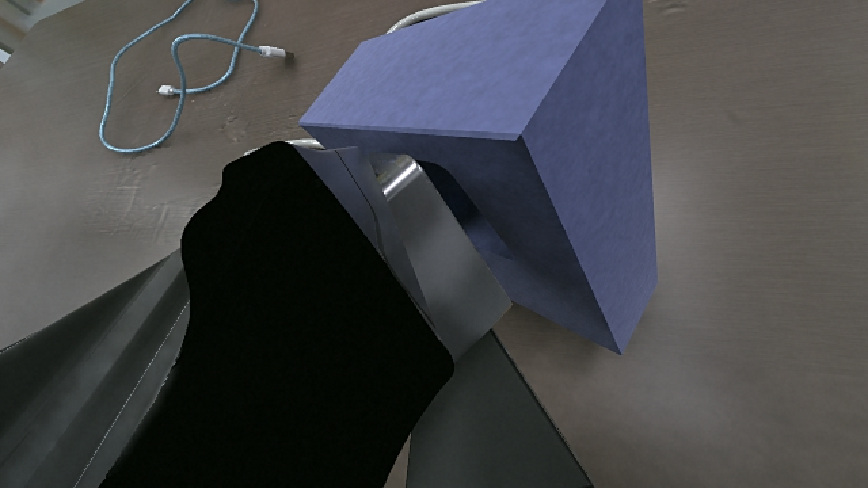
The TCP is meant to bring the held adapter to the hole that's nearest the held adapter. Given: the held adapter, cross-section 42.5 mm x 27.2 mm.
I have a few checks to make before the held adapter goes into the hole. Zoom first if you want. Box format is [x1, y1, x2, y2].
[320, 70, 660, 410]
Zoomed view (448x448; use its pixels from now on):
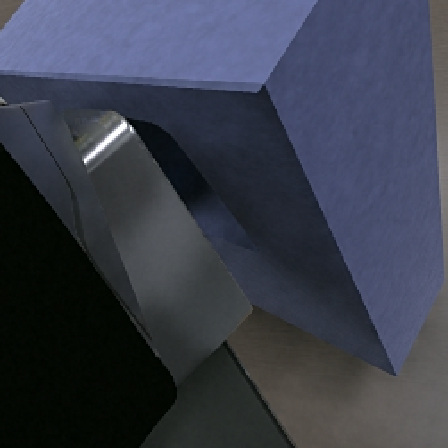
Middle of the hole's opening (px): (170, 186)
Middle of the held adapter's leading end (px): (161, 208)
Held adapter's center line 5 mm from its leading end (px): (141, 227)
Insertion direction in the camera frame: [0.54, -0.83, 0.16]
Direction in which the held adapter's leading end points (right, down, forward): [0.72, -0.67, 0.17]
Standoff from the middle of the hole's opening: 7.4 mm
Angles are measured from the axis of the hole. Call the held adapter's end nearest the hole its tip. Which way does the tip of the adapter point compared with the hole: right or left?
Right
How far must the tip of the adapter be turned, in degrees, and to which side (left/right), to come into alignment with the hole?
13.9 degrees, left
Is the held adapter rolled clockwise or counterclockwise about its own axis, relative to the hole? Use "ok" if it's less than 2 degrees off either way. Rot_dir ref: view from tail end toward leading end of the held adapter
Counterclockwise
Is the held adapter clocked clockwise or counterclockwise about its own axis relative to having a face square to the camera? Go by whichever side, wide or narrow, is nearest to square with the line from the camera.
Clockwise
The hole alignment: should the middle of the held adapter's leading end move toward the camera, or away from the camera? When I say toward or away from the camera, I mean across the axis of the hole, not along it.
Away
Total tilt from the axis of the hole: 14.0 degrees
